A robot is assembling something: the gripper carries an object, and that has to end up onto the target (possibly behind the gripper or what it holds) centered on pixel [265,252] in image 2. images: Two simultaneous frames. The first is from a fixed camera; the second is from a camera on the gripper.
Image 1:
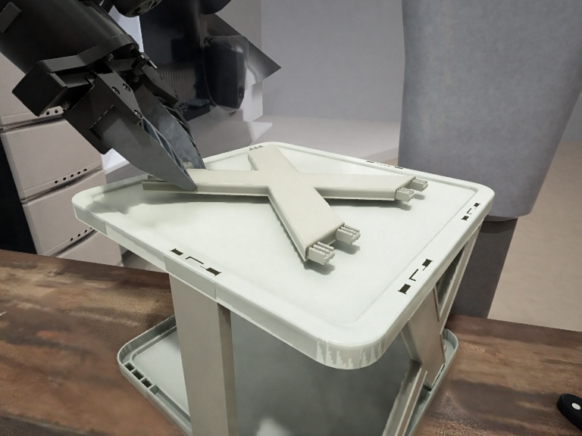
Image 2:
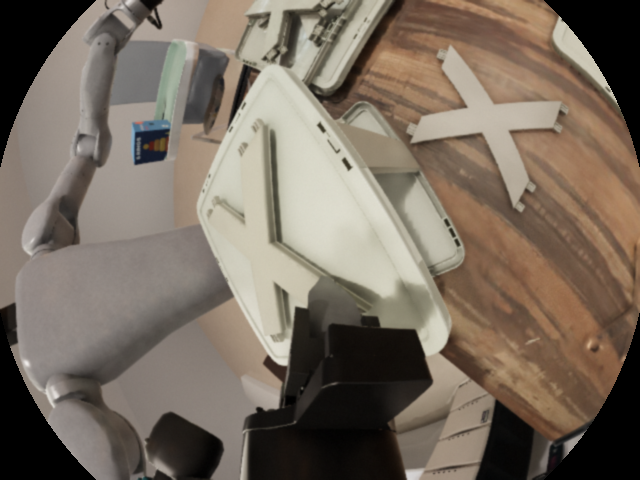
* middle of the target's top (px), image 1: (292, 191)
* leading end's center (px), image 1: (284, 188)
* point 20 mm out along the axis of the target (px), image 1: (293, 167)
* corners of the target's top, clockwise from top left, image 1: (60, 195), (271, 139), (500, 187), (363, 361)
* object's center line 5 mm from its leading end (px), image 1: (284, 182)
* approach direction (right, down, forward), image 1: [-0.02, 0.90, 0.43]
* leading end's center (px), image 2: (266, 250)
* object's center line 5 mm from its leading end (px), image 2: (262, 252)
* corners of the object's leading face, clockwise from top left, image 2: (264, 117), (380, 319), (274, 340), (210, 213)
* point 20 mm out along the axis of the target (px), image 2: (248, 259)
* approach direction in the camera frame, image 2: [0.62, -0.27, 0.74]
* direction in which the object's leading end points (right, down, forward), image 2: [0.62, -0.26, 0.74]
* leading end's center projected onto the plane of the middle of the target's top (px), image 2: (270, 248)
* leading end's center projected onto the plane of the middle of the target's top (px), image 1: (284, 194)

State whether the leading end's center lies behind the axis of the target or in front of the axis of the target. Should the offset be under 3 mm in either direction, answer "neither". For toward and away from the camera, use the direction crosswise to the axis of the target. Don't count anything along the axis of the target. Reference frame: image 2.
in front

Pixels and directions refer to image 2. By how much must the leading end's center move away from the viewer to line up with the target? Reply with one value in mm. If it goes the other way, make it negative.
9.8

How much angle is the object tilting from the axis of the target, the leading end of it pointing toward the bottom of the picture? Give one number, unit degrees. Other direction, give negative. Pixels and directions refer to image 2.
1

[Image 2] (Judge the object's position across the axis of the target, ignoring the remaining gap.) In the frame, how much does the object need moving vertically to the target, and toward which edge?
1.5 mm, toward the bottom edge

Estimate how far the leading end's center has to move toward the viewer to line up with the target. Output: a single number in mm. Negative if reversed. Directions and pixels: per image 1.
-7.5

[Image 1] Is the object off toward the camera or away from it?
toward
